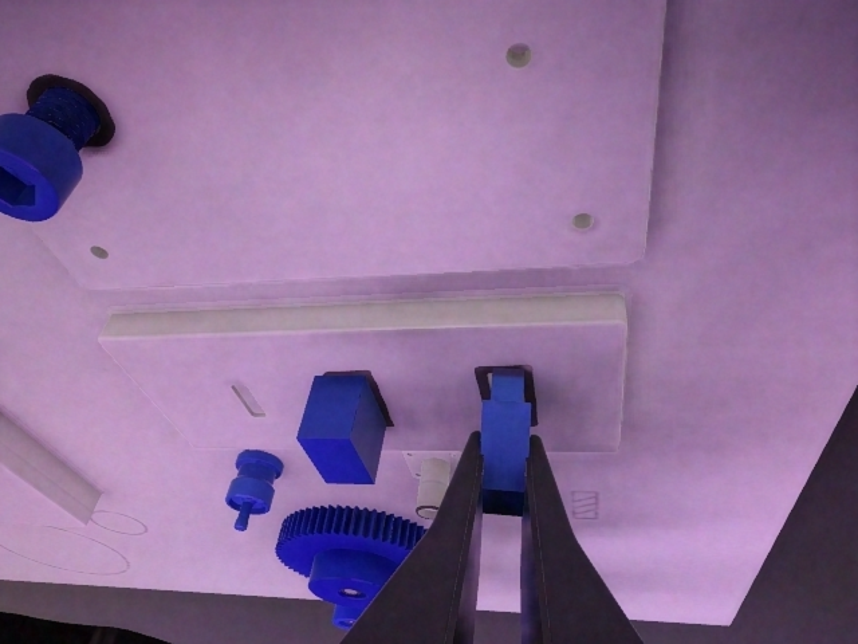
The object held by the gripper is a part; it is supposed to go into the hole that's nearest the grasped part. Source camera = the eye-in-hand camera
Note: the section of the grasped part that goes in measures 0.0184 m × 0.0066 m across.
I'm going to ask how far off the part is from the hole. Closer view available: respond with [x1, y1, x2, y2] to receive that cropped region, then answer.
[350, 330, 610, 590]
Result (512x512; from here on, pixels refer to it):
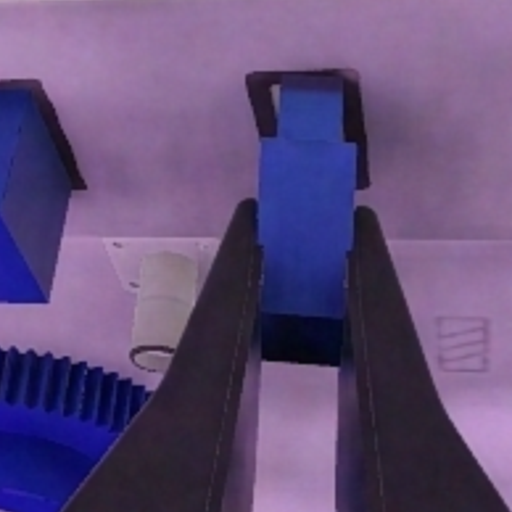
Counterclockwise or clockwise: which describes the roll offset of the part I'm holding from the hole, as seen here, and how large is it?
Clockwise, 6.7°.
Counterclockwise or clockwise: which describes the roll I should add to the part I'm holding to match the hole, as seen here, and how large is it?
Counterclockwise, 6.7°.
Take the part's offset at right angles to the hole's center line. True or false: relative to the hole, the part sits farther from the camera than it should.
False
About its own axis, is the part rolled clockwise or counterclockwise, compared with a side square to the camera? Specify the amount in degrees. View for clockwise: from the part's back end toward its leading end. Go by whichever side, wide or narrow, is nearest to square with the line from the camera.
0.3 degrees counterclockwise
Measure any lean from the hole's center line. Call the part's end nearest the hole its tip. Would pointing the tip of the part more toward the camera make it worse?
No
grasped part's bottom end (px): (309, 128)
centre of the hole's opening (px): (311, 134)
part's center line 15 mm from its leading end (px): (304, 243)
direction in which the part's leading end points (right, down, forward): [0.12, -0.72, 0.68]
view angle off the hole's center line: 56.4 degrees
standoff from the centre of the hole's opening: 2 mm
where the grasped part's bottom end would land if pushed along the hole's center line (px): (310, 116)
